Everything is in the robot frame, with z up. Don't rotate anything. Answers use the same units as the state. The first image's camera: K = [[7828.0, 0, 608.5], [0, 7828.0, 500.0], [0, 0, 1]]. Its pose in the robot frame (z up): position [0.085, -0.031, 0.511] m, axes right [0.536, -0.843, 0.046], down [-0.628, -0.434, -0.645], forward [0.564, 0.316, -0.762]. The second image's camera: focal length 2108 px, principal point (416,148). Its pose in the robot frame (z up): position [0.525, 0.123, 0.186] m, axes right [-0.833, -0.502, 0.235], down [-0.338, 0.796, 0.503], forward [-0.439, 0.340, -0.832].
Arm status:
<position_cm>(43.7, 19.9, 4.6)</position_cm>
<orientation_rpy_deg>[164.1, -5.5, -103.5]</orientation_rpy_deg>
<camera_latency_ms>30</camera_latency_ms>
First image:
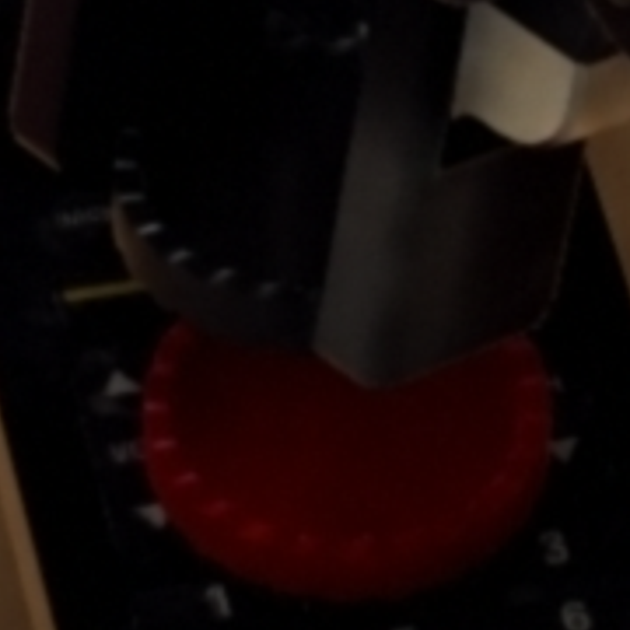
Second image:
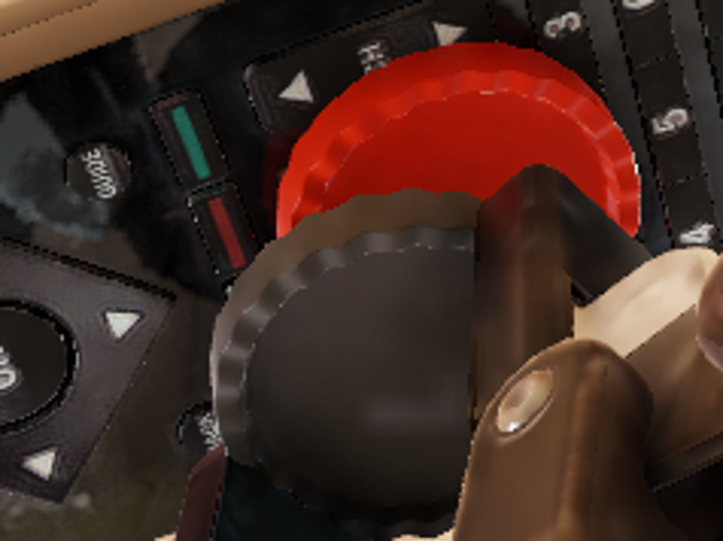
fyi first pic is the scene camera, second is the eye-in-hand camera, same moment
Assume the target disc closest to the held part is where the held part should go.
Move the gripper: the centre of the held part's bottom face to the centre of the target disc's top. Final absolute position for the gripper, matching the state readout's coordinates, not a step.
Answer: (43.1, 19.2, 3.5)
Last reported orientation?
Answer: [164.1, -5.5, -103.5]
